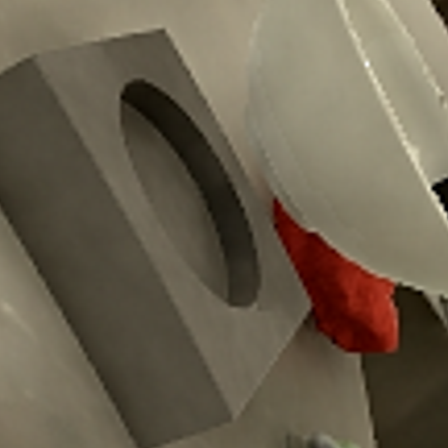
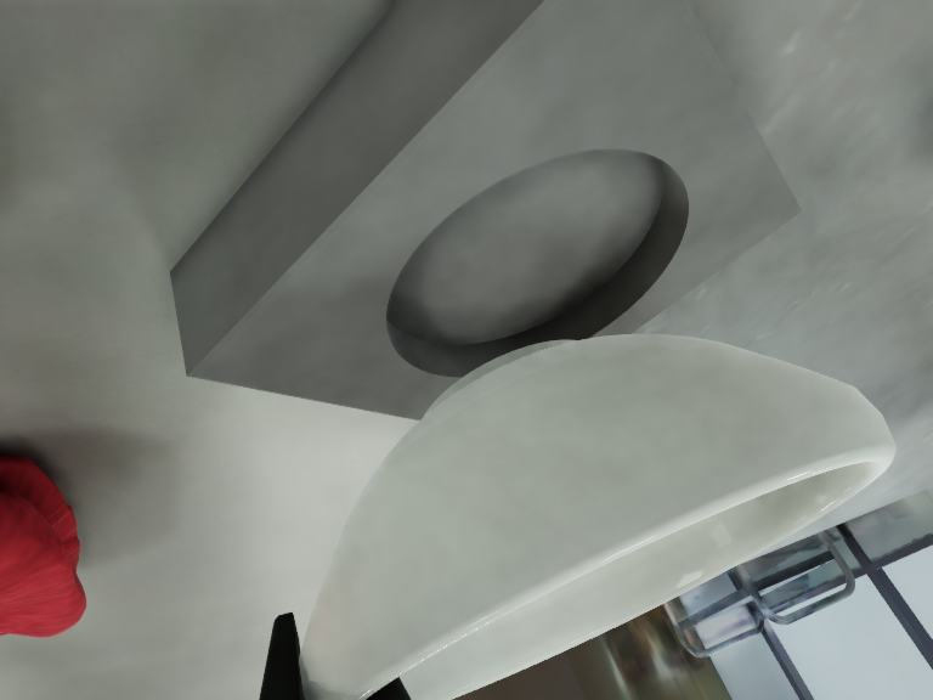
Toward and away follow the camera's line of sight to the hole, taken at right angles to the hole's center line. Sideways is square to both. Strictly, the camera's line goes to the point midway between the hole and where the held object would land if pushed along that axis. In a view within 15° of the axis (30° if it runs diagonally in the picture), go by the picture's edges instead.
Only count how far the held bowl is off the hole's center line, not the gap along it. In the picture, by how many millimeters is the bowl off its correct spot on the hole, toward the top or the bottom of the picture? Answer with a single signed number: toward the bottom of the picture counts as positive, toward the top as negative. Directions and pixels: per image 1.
+3.6 mm
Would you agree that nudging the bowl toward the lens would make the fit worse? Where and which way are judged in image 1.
No
